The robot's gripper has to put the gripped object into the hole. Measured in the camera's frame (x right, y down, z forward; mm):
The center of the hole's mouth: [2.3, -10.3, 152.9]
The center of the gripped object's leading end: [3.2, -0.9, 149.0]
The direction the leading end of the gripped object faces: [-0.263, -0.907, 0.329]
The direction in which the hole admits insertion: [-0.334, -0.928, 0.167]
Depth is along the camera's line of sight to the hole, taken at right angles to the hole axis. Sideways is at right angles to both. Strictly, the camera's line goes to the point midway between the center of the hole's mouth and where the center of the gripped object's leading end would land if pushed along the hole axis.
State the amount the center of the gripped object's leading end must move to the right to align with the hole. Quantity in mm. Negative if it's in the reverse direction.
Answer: 2.3
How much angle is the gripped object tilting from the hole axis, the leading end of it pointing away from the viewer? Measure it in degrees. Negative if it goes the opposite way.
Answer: 10
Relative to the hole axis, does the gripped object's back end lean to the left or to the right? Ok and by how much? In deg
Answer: Left, 3 degrees
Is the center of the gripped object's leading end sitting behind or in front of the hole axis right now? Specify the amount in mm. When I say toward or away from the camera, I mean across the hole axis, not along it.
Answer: In front, 2.4 mm
